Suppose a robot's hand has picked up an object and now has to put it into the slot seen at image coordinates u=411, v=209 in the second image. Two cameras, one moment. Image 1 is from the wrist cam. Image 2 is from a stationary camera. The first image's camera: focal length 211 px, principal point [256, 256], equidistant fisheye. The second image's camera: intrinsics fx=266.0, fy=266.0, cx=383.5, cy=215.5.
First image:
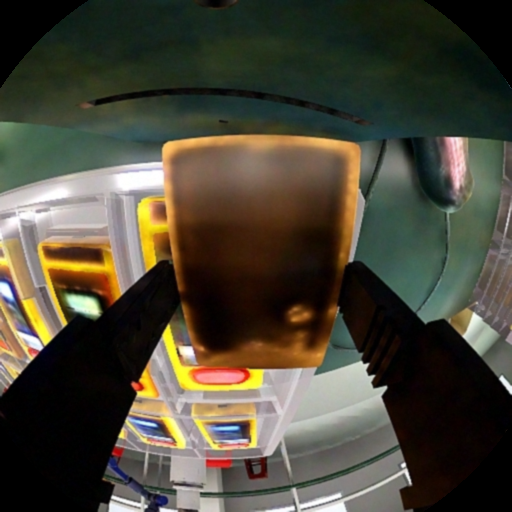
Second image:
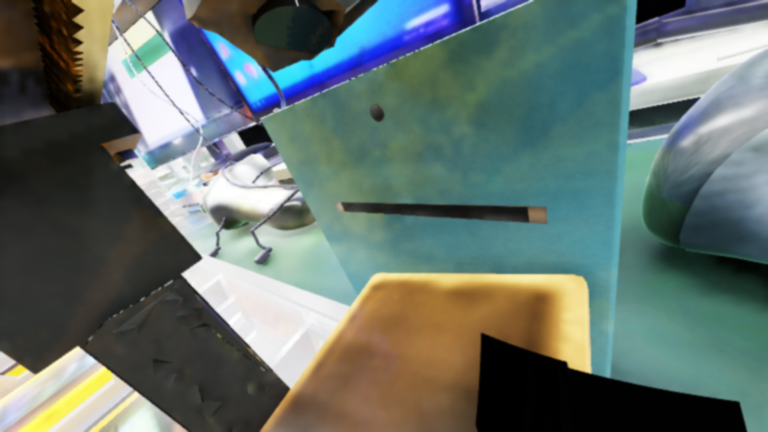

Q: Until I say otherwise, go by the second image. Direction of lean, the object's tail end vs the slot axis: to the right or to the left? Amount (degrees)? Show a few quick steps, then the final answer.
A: Leading end at [454, 276]
30 mm back along its center line: [402, 394]
If it were straight, that would be at [388, 387]
The difference has a component of 13.9 px to the right
At about 5.8 px/mm, that's 13.9 / 5.8 = 2.4 mm
Its tail end leans asin(2.4 / 30) = 5° that way, so its leading end points to the left
Final answer: 5° right

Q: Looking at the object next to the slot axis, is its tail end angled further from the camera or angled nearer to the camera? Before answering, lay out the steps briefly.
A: If it were straight, the object would be seen about 54° from end-on
It's seen about 51° from end-on
Its tail end leans 54 - 51 = 3° nearer to the camera, so its leading end points further from the camera
Final answer: Nearer

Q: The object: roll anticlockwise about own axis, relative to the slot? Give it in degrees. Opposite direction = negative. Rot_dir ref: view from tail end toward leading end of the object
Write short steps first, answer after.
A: Across its leading end, its midline runs from [377, 275] to [585, 278]
Matched to the slot, that would run from [371, 265] to [587, 293]
So it's rolled about 9° anticlockwise
Final answer: 9

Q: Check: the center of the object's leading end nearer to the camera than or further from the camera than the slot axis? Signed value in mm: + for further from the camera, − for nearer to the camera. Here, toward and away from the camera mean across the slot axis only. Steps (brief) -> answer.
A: The second image: leading end at [454, 276], slot at [411, 209]
The first image: leading end at [261, 135], slot at [221, 92]
Let g be the gap along the axis, d the offset away from the second image's camera, and s the offset to the right in the second image
s ≈ 19.0 mm
In the second image it looks 5.0 mm out along the axis: 0.74 g + 0.66 d - 0.12 s = 5.0
In the first image it looks 11.8 mm across the axis (right is positive): -0.61 d + 0.8 s = 11.8
Solving: g = 4.9 mm, d = 5.6 mm
Final answer: 5.6

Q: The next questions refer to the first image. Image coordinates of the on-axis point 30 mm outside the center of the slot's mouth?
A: [208, 244]

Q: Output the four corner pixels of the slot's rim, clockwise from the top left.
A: [85, 102], [362, 119], [353, 121], [94, 105]

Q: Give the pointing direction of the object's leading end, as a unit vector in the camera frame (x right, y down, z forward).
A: [0.00, -0.92, -0.39]

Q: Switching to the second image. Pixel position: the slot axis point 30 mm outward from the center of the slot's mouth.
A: [333, 292]

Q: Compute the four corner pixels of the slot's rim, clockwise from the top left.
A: [340, 202], [527, 207], [529, 222], [344, 211]

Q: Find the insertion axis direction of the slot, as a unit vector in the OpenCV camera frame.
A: [0.57, -0.56, 0.60]

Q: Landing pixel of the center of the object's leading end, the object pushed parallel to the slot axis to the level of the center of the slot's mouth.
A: [461, 263]

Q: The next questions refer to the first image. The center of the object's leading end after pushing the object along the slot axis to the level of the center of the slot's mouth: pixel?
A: [263, 118]

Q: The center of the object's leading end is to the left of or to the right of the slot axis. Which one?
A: Right

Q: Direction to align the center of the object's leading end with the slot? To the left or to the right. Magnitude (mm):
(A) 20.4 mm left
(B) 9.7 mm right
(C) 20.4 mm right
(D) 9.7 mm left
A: D

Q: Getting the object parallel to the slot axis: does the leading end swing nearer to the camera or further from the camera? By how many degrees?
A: 0°
